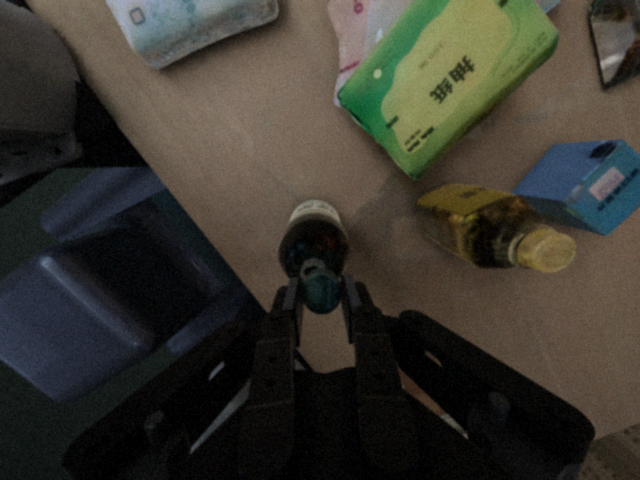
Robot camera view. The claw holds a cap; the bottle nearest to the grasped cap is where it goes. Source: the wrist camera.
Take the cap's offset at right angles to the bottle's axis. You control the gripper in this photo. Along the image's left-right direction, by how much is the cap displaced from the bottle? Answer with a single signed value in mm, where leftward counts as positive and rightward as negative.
-5 mm

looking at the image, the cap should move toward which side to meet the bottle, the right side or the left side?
the left side

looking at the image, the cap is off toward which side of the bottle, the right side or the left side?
the right side

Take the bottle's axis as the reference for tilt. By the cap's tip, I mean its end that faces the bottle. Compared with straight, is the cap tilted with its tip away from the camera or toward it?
It's tilted with its tip away from the camera.

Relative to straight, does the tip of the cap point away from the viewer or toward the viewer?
away

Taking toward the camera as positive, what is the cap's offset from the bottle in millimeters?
3 mm

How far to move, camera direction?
3 mm away from the camera.
